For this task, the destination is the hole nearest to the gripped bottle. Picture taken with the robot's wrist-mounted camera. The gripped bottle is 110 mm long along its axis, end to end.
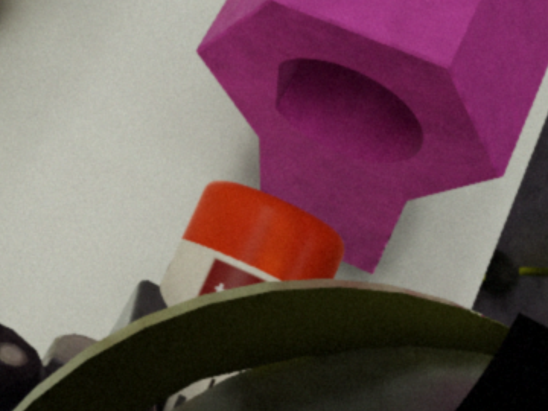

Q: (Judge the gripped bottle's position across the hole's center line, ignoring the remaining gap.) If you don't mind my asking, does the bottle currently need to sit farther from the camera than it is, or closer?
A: farther

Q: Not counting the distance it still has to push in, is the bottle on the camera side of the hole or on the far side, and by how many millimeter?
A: On the camera side, 2.9 mm.

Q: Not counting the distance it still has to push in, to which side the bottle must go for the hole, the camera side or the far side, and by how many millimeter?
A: To the far side, 2.9 mm.

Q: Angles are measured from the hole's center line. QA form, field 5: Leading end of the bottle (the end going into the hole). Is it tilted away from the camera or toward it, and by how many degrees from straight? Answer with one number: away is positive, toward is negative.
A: -13°

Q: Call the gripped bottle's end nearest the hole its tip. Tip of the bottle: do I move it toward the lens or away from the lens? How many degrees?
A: Away from the lens, 13°

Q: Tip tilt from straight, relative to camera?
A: 13° toward the camera.

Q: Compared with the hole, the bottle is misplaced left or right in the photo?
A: Left

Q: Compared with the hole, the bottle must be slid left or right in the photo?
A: Right
